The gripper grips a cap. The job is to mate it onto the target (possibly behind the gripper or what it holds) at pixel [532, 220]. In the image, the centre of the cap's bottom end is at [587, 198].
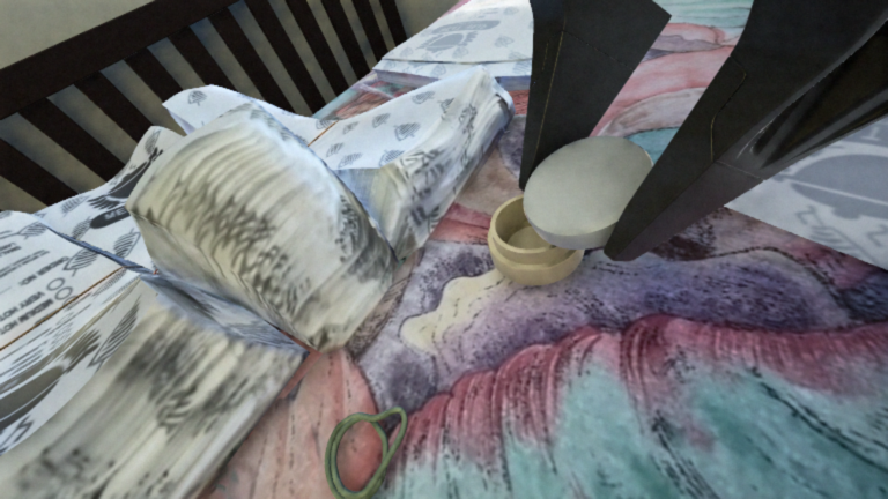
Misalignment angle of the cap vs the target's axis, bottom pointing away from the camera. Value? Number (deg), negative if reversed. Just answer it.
9
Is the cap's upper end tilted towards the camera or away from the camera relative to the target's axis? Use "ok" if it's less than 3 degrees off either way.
Towards
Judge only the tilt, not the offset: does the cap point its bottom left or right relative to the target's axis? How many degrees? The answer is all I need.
Right, 16 degrees
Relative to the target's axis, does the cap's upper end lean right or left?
Left
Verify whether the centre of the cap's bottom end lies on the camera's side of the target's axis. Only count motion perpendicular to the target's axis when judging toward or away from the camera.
Yes
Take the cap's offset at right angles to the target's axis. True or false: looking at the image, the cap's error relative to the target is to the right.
True
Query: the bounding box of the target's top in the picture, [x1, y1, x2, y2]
[490, 192, 577, 253]
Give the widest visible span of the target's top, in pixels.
88 px
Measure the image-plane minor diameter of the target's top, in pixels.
60 px
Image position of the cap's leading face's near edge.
[596, 248]
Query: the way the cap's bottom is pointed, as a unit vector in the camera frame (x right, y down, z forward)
[0.56, 0.47, 0.68]
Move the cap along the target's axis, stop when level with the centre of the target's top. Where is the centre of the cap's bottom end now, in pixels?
[586, 231]
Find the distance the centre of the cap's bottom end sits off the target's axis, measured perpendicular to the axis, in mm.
20.9 mm
